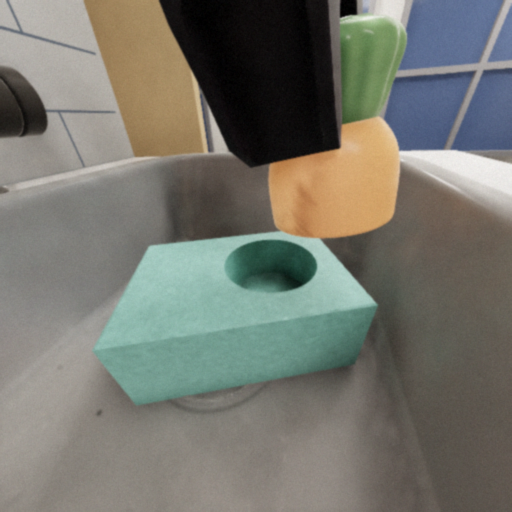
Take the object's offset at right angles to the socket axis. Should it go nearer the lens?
No
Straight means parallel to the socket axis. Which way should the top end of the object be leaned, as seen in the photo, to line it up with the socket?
Right
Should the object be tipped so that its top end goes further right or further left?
right
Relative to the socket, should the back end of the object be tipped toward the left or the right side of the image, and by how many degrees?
Toward the right side, 9.0 degrees
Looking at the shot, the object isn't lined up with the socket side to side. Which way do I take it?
Left
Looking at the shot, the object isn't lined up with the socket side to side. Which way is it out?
Right
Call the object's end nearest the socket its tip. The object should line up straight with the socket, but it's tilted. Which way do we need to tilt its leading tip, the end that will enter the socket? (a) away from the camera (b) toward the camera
a
